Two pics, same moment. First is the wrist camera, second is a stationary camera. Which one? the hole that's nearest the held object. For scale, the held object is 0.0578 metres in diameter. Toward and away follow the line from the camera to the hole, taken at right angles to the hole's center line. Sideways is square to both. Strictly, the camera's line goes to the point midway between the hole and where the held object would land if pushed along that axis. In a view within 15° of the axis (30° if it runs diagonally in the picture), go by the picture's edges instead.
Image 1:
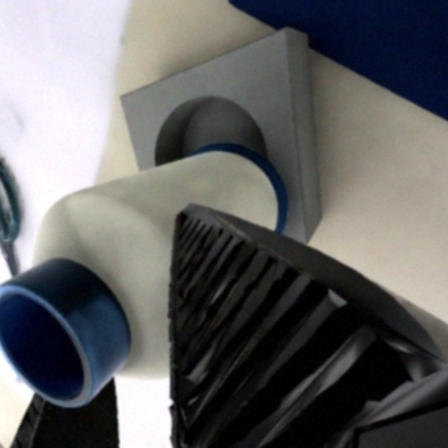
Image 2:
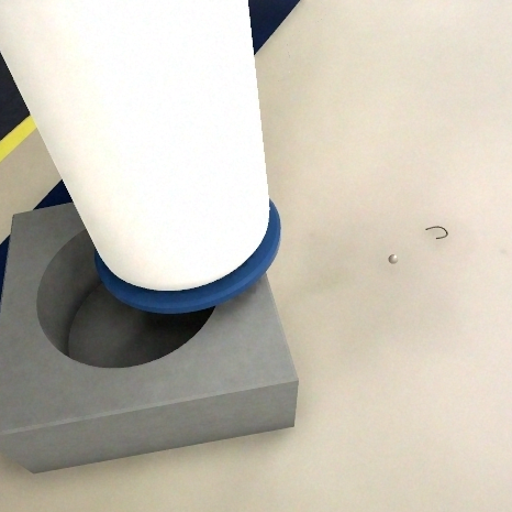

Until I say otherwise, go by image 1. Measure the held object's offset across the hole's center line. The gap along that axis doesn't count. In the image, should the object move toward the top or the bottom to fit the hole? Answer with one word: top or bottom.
top
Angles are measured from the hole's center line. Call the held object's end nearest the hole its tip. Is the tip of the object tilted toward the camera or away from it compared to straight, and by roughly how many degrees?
Away from the camera, 6°
